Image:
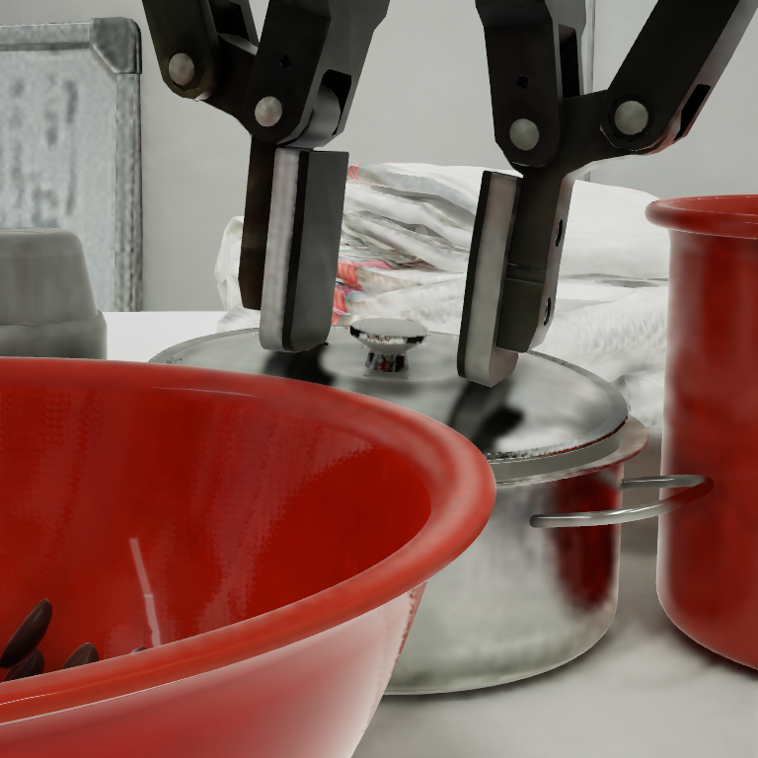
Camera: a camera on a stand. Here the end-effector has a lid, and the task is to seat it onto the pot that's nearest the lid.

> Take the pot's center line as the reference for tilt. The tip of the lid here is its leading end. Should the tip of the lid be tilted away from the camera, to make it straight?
No

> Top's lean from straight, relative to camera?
5° toward the camera.

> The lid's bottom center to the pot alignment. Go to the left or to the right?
Right

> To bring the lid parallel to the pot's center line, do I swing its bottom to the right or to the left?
Right

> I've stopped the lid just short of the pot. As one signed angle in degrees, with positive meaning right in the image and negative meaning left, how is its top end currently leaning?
4°

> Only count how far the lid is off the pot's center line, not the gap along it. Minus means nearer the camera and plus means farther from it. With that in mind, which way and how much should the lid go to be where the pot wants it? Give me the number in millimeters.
-2.4 mm

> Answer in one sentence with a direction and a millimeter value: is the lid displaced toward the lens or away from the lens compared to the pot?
It is displaced 2.4 mm away from the lens.
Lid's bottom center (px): (385, 386)
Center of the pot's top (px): (388, 425)
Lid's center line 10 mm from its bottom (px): (389, 336)
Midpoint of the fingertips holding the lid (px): (390, 358)
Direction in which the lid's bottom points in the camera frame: [-0.07, 0.96, 0.27]
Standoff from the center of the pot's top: 7.2 mm
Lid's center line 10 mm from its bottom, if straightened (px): (385, 335)
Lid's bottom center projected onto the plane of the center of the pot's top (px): (385, 422)
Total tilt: 7°
